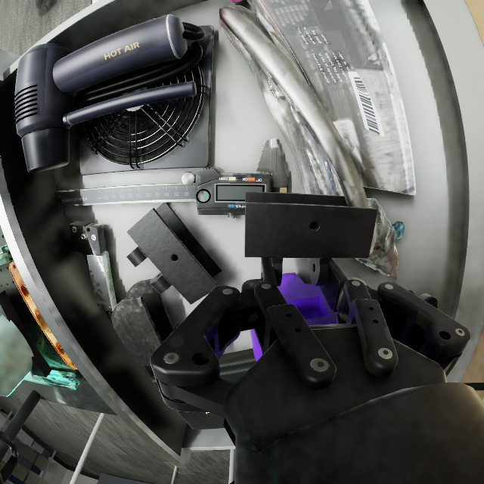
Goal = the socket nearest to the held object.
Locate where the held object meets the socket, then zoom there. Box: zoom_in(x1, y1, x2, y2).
zoom_in(190, 140, 410, 360)
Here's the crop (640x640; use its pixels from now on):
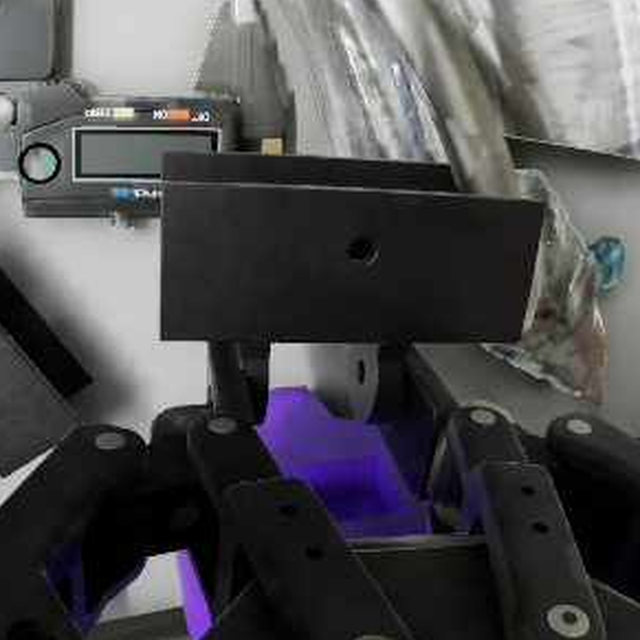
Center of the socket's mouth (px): (317, 492)
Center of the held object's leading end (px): (306, 417)
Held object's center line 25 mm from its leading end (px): (318, 319)
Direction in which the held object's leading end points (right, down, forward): [-0.02, 0.93, 0.38]
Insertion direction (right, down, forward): [0.14, 0.93, 0.33]
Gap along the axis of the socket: 21.2 mm
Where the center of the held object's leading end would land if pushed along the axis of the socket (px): (309, 491)
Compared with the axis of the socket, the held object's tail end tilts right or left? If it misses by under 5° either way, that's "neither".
Right
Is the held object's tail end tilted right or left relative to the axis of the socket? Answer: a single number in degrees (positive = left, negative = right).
-9
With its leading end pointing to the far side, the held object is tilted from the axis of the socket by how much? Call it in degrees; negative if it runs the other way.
1
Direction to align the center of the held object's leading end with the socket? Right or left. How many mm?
2.0 mm right
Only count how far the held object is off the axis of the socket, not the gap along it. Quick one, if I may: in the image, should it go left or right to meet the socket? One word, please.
right
